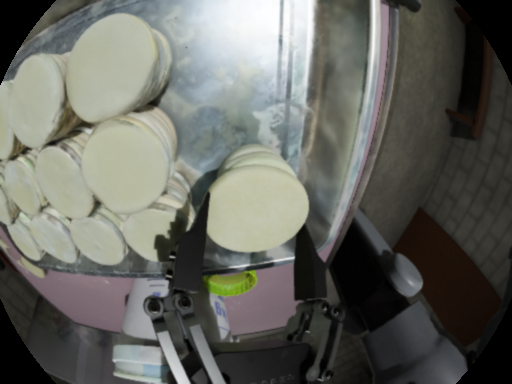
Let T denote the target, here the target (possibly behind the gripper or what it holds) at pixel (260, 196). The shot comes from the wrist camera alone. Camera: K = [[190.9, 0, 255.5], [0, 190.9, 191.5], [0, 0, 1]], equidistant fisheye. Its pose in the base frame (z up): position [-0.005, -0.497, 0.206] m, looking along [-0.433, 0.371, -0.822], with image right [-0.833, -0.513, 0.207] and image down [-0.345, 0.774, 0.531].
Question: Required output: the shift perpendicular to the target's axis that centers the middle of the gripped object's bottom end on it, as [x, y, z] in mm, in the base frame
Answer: [-16.5, 5.3, 0.0]
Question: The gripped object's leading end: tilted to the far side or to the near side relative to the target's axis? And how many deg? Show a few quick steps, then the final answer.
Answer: If it were straight, the gripped object would be seen about 40° from end-on
It's seen about 40° from end-on
Its tail end leans 40 - 40 = 0°
Final answer: 0°
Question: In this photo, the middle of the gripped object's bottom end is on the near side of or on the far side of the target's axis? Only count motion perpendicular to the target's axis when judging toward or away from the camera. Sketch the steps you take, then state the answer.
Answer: Leading end at (256, 210), target at (260, 196)
Gap along the axis ≈ 35.2 mm
Pushed straight on, it lands at (247, 185)
Its miss has a component of 14.8 px to the near side
Scale that way ≈ 0.93 px/mm
Offset = 14.8 / 0.93 = 15.9 mm
Final answer: Near side
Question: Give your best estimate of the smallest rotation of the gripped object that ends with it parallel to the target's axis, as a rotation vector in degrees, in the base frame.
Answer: [1, 0, 0]
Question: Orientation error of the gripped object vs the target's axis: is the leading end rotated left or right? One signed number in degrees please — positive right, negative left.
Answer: 0
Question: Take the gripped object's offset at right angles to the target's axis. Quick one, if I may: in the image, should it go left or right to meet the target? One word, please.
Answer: right
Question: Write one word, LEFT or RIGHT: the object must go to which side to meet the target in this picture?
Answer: RIGHT
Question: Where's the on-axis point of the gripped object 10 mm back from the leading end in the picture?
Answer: (259, 219)
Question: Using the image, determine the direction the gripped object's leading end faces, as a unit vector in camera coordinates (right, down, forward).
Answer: [-0.20, -0.54, 0.82]
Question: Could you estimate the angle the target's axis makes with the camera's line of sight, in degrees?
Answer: 37
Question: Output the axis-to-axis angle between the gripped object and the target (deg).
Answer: 1
